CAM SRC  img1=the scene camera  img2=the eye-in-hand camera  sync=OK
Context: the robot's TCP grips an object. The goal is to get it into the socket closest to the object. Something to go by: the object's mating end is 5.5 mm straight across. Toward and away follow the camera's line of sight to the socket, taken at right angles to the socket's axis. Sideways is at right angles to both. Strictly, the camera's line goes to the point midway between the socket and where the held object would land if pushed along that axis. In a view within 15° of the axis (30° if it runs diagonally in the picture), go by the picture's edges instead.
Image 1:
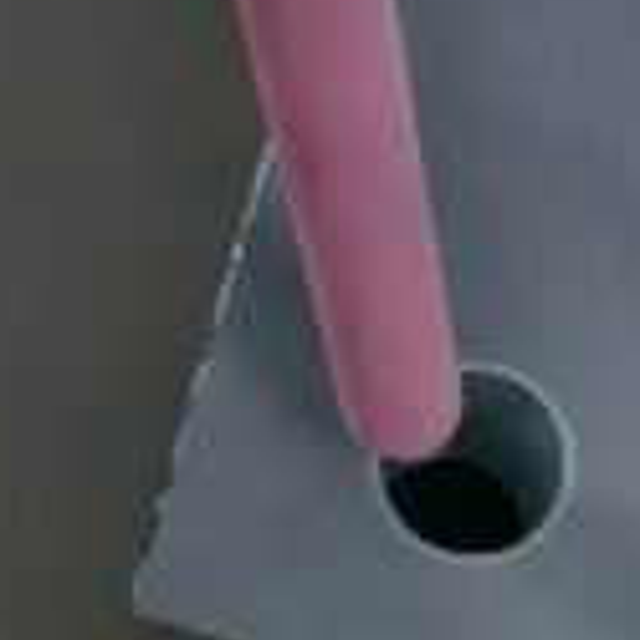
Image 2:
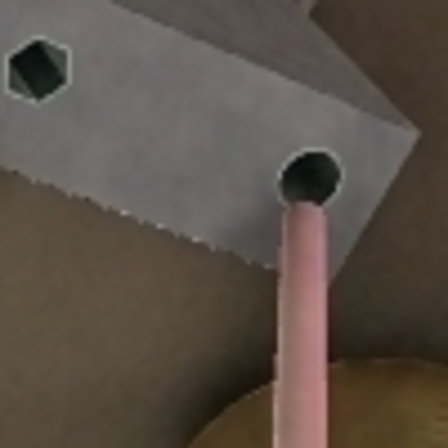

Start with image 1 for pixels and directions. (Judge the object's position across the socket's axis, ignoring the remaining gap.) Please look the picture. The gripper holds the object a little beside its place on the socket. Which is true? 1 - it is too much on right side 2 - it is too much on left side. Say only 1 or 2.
2
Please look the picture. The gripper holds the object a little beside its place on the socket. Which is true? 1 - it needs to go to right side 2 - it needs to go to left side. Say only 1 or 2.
1
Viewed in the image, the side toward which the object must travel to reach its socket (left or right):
Right
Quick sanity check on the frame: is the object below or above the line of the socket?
Above
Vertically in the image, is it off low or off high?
High
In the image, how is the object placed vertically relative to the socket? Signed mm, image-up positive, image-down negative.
+1.5 mm
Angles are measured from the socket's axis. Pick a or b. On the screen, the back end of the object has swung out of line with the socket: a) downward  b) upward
b
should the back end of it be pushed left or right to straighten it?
right
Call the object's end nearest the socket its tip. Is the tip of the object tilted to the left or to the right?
The tip is tilted to the right.
